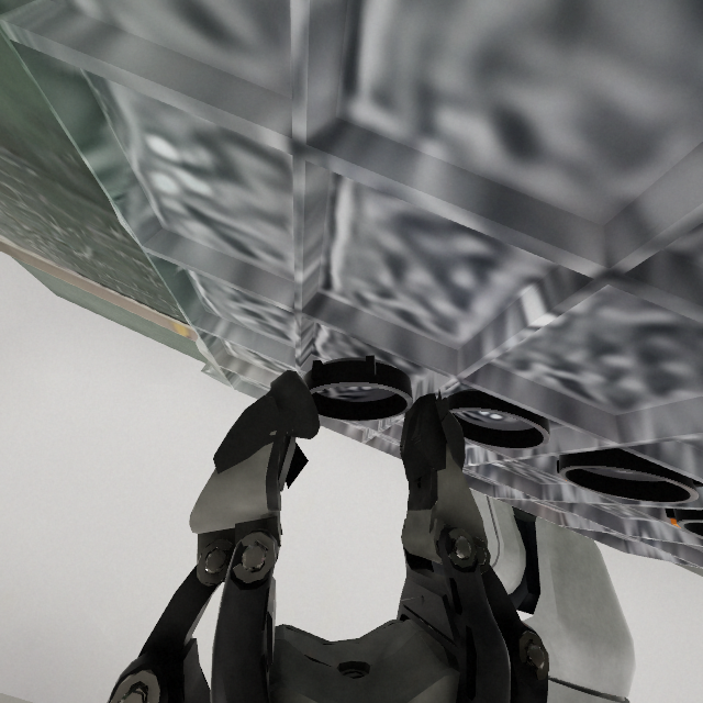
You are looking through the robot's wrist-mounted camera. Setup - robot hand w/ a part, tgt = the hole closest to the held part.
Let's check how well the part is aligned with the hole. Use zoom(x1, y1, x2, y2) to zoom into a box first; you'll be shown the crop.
zoom(230, 160, 540, 470)
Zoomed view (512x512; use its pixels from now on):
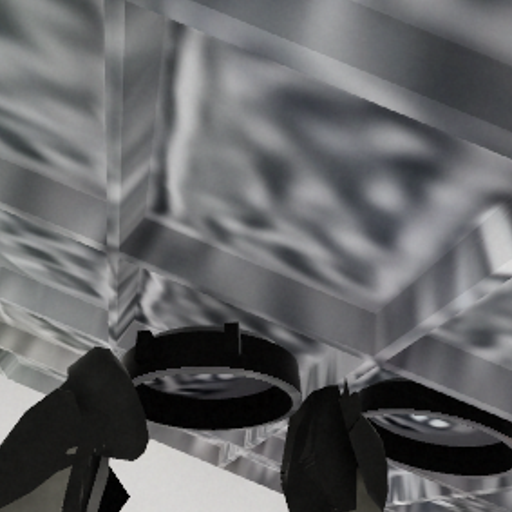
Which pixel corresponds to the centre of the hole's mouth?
(218, 351)
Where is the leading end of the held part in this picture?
(208, 363)
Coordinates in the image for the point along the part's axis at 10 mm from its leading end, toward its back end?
(208, 398)
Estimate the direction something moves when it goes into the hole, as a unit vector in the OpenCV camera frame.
[0.34, -0.80, 0.49]
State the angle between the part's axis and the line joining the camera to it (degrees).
65°
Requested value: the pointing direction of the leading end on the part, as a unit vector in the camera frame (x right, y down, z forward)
[0.02, -0.86, 0.51]
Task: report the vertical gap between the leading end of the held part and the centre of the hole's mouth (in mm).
9 mm
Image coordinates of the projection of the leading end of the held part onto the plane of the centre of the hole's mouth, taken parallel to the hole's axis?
(219, 334)
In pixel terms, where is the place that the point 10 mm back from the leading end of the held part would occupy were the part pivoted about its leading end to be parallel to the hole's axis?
(196, 396)
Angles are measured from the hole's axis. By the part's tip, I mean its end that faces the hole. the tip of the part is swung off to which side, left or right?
left
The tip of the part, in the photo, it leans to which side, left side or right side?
left
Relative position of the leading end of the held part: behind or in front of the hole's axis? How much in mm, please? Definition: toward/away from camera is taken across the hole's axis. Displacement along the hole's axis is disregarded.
in front, 11 mm
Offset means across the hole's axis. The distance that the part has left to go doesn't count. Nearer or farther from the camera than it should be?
nearer
